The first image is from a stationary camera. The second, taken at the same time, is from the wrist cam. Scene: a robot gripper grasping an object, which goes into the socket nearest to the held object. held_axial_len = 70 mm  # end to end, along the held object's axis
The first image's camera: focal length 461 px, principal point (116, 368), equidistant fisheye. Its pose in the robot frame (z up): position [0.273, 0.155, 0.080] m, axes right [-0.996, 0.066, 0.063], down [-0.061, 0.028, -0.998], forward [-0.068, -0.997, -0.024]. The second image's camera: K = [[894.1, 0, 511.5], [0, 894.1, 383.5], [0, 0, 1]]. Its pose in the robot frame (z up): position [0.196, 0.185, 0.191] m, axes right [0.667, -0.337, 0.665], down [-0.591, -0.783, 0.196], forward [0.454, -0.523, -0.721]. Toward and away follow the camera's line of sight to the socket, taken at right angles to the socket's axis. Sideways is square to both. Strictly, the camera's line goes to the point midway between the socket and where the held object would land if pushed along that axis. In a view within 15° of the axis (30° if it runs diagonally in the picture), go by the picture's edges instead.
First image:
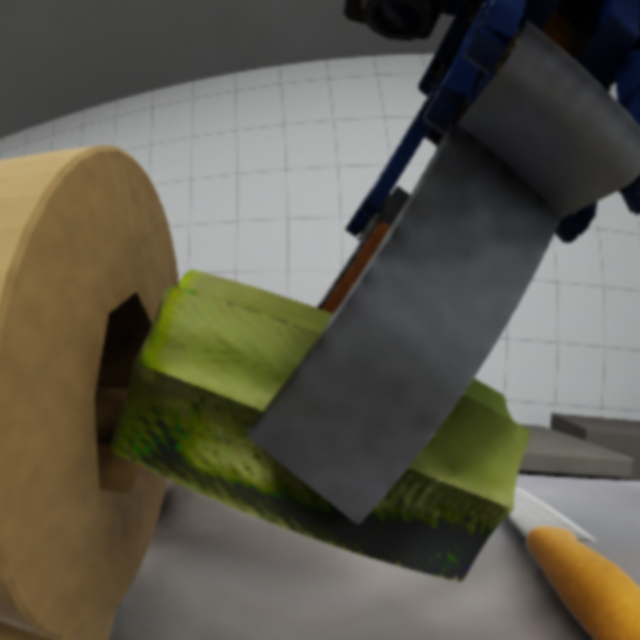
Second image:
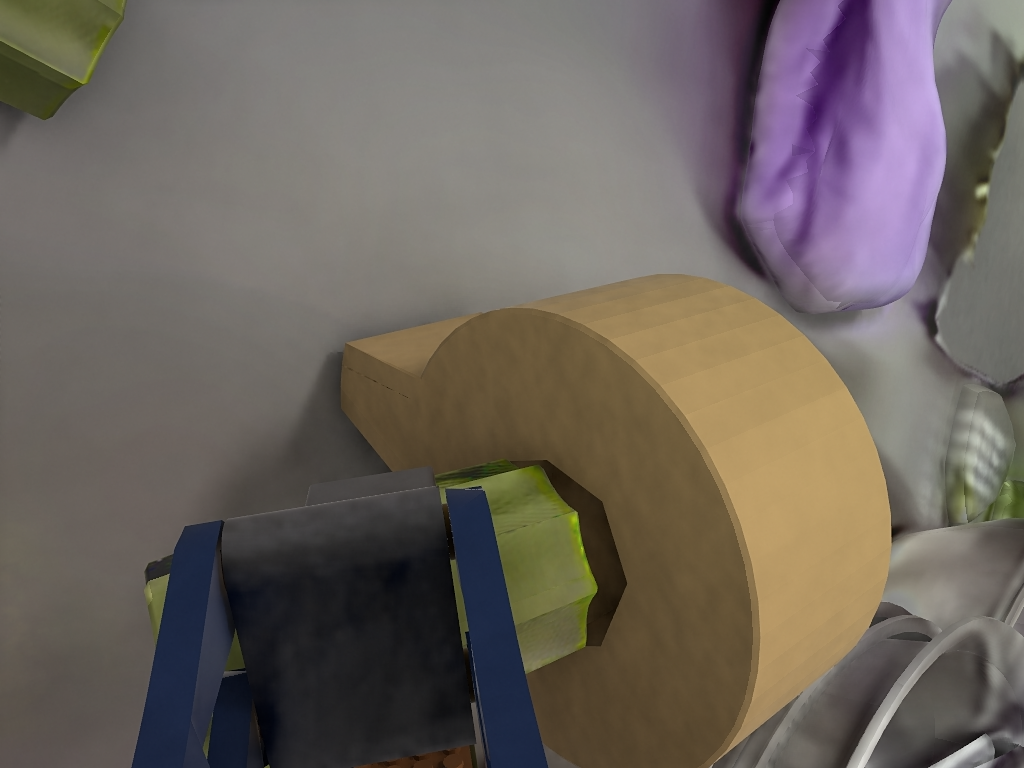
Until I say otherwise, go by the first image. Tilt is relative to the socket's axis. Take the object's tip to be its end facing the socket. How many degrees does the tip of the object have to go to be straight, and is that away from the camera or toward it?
6°, away from the camera
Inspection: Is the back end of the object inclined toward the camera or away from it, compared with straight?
The back end is inclined 6° away from the camera.
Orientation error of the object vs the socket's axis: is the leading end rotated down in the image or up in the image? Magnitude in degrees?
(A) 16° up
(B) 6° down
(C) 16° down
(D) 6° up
A
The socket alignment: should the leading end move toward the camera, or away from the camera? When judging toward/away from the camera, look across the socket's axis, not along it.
Away
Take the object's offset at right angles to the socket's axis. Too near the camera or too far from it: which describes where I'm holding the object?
Too near the camera.
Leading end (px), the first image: (152, 365)
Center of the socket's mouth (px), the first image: (131, 397)
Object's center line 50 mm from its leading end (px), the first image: (392, 458)
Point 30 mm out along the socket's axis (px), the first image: (279, 410)
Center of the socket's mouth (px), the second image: (546, 550)
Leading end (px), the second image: (549, 546)
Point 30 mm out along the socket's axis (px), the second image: (427, 606)
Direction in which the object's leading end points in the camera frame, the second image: [0.90, -0.23, 0.37]
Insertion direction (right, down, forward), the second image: [0.75, -0.22, 0.63]
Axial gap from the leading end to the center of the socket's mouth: 6 mm
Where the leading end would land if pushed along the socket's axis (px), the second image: (570, 537)
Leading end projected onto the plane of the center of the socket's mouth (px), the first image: (125, 363)
